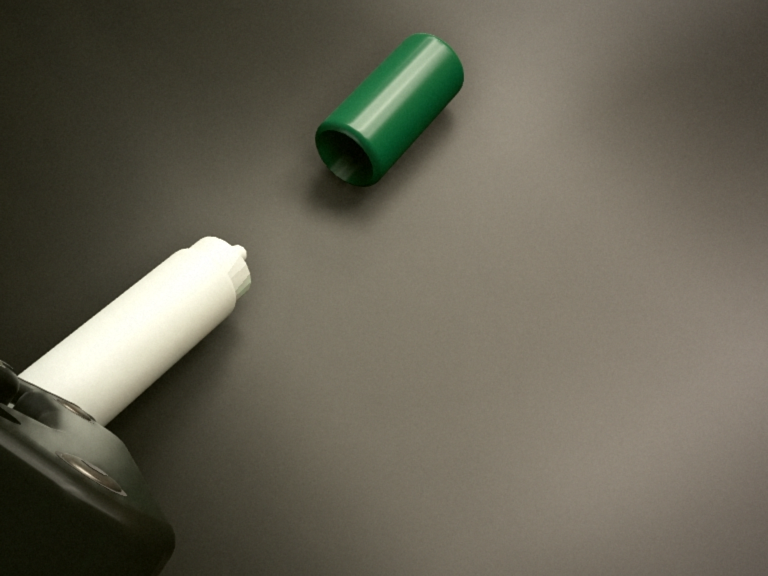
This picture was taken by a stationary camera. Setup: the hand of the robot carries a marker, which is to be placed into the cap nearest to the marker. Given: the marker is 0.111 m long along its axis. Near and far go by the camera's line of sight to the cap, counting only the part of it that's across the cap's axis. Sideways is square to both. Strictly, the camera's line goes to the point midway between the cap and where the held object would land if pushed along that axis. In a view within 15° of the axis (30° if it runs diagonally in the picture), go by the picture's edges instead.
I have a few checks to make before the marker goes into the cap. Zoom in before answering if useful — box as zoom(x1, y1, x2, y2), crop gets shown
zoom(10, 50, 470, 510)
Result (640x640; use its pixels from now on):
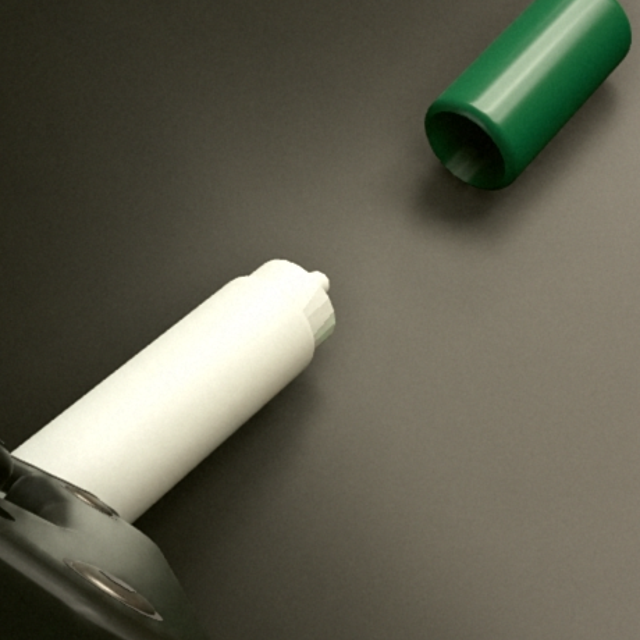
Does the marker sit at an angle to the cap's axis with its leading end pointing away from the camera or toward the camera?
Away
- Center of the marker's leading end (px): (323,278)
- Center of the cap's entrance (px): (466,150)
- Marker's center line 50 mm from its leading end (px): (89,474)
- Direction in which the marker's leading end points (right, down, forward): [0.53, -0.54, 0.65]
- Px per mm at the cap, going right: 6.0
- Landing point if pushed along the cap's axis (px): (454,141)
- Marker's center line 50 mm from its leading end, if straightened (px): (98,514)
